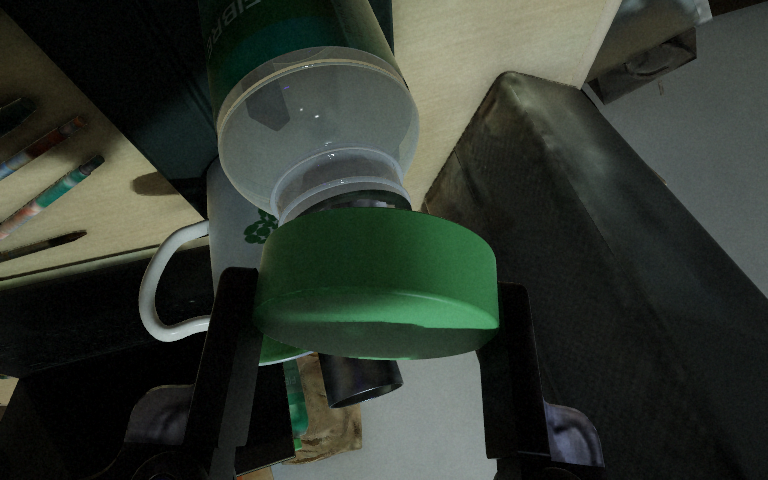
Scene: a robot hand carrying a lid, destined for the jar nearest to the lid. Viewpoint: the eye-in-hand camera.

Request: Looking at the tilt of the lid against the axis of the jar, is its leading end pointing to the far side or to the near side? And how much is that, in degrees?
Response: Far side, 3 degrees
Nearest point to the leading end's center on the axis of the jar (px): (372, 307)
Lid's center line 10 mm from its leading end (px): (377, 302)
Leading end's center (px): (379, 267)
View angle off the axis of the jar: 62 degrees
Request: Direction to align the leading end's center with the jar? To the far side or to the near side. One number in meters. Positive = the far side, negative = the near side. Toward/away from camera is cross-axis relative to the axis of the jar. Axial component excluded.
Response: 0.0318
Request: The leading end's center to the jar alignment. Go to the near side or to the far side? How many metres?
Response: Far side, 0.0318 m
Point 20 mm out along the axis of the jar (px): (364, 280)
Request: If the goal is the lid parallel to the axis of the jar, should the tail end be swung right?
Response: Yes
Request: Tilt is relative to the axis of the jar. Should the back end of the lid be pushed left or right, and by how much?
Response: Right, 20°
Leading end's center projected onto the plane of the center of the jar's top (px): (350, 179)
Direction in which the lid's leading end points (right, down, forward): [0.05, -0.88, 0.47]
